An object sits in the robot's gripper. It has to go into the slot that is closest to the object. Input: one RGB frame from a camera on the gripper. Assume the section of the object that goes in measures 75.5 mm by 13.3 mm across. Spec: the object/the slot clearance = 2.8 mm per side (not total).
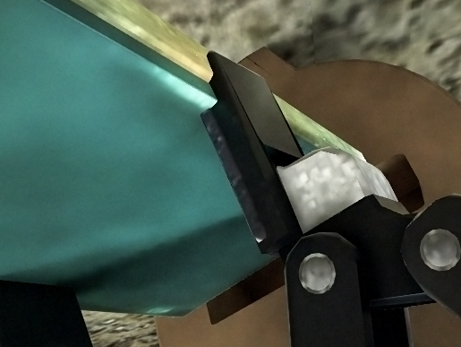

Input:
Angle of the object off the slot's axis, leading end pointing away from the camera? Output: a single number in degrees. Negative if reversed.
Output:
1
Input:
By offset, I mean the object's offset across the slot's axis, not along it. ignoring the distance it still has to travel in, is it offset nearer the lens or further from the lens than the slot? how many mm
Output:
further from the lens, 2.6 mm
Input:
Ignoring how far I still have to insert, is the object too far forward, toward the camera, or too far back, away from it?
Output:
It's too far back.
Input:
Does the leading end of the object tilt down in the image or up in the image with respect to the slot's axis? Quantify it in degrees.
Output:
3° up
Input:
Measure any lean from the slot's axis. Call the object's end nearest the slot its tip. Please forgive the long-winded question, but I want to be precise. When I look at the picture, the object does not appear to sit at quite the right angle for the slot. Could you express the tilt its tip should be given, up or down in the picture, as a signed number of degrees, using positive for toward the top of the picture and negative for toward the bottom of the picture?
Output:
-3°
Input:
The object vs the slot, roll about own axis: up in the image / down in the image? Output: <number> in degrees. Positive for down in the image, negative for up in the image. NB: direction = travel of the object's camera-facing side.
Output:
-1
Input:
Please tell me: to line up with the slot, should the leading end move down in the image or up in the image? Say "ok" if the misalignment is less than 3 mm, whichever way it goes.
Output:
up
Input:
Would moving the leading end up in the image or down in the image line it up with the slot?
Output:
up
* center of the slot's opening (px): (303, 241)
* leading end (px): (269, 239)
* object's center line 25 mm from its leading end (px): (217, 225)
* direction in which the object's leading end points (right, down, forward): [0.53, 0.30, 0.79]
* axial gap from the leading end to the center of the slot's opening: 13.5 mm
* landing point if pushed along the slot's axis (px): (292, 249)
